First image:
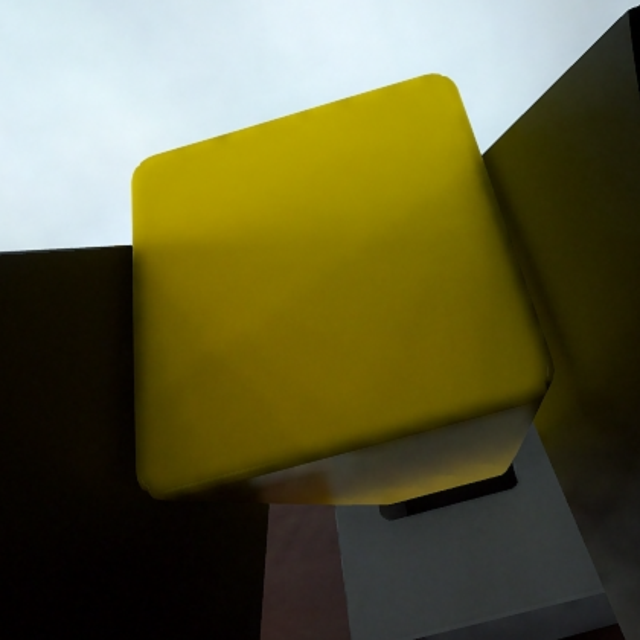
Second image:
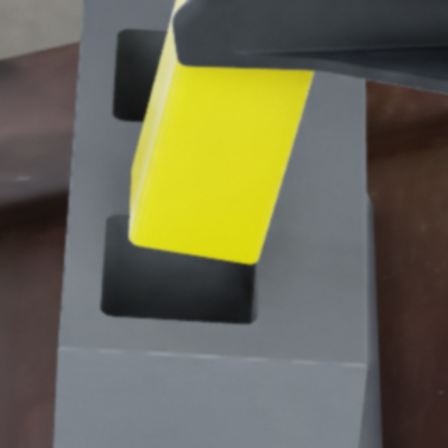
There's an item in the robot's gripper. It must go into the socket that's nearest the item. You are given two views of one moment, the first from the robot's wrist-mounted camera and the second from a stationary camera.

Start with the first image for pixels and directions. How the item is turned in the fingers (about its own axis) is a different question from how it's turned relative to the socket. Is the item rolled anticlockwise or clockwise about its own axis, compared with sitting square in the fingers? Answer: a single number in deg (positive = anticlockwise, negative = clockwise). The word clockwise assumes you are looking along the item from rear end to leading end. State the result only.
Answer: 1.1
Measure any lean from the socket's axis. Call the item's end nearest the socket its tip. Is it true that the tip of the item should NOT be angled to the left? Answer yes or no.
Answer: yes
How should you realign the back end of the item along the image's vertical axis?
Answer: Tilt it up
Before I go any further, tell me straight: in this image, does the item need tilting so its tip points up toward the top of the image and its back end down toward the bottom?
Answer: No
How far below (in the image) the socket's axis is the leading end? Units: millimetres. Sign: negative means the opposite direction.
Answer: 1.8
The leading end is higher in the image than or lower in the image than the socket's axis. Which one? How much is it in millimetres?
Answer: 1.8 mm lower
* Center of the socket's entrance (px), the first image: (434, 433)
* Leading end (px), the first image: (429, 423)
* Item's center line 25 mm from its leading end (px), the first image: (414, 400)
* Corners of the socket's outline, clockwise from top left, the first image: (359, 388), (482, 353), (522, 486), (381, 523)
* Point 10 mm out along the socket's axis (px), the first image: (427, 421)
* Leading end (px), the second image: (194, 215)
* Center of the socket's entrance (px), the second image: (180, 268)
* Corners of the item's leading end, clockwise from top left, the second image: (131, 164), (258, 186), (258, 267), (127, 246)
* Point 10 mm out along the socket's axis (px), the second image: (183, 233)
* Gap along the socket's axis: 14.4 mm
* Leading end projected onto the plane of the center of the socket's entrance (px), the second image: (190, 266)
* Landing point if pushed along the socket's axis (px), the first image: (440, 441)
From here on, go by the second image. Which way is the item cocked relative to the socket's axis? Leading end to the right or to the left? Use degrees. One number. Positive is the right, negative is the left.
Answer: -8.2
